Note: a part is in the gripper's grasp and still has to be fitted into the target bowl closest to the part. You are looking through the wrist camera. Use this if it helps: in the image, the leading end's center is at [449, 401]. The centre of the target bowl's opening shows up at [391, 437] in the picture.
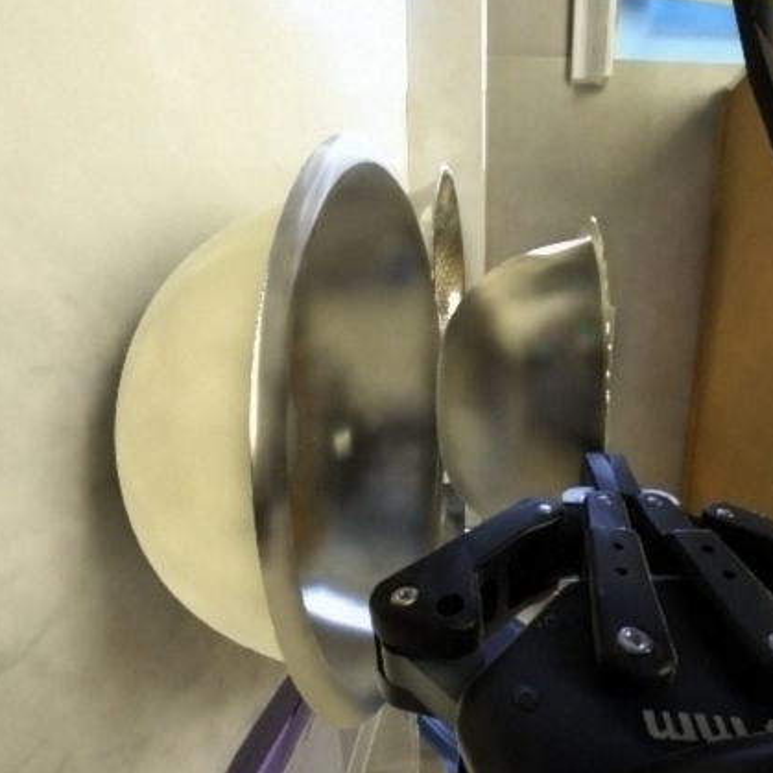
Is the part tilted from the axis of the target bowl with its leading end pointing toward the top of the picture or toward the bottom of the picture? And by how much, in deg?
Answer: 0 degrees
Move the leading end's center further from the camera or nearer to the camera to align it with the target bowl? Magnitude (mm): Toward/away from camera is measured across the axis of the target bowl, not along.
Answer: Can't tell exactly from this view: somewhere between 19.0 mm nearer and 3.0 mm nearer. I'd look again from closer, or from another side.
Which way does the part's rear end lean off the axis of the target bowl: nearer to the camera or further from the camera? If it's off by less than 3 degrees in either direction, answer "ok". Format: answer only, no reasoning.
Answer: ok
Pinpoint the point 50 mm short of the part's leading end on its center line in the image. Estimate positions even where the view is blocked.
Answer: [531, 403]
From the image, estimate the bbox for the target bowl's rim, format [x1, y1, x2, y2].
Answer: [267, 186, 432, 678]
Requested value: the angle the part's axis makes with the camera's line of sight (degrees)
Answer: 81 degrees
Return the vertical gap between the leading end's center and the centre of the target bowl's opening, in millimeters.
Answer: 32.1 mm
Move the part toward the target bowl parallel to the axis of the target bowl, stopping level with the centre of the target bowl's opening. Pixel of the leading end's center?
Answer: [396, 400]
